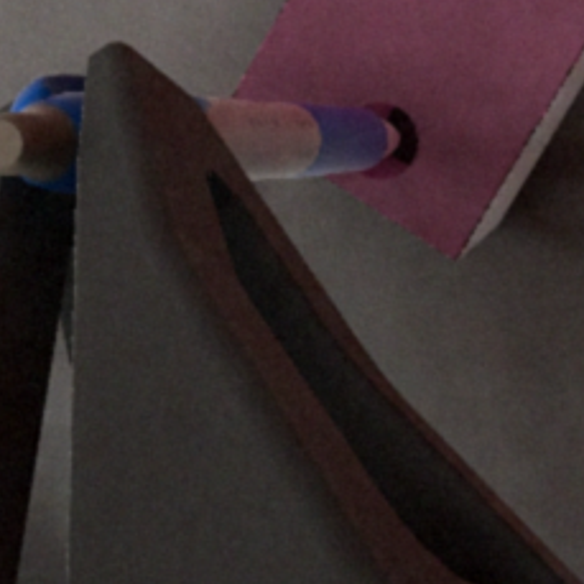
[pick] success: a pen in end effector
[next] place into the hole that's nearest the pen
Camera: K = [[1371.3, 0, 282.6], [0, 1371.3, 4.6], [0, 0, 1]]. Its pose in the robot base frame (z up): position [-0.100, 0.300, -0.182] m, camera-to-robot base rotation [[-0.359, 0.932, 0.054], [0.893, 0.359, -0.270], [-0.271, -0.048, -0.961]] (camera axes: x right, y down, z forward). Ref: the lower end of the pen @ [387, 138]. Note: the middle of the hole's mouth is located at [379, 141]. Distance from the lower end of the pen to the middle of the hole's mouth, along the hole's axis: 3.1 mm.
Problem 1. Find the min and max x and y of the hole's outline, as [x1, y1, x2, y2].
[342, 102, 417, 179]

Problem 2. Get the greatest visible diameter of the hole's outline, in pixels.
79 px

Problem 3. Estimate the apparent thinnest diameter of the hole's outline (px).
75 px

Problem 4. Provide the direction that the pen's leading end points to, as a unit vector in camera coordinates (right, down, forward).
[0.30, 0.09, 0.95]

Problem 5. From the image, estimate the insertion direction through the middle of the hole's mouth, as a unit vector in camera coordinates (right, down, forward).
[0.27, 0.05, 0.96]

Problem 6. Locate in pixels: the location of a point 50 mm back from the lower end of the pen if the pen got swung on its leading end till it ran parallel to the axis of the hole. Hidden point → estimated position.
[318, 154]

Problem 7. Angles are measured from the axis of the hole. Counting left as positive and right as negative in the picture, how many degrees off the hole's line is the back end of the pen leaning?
2°

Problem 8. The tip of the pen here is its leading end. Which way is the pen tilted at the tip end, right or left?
Right

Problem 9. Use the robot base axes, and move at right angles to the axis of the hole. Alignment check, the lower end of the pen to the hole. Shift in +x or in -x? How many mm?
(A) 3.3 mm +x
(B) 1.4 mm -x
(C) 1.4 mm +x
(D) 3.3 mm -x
C

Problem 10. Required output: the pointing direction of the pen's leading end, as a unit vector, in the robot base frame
[0.03, 0.05, -1.00]

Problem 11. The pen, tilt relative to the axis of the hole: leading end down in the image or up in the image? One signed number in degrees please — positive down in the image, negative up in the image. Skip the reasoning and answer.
3

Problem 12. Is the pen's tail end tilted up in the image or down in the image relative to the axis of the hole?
up

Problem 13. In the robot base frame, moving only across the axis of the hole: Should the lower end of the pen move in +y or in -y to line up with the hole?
-y
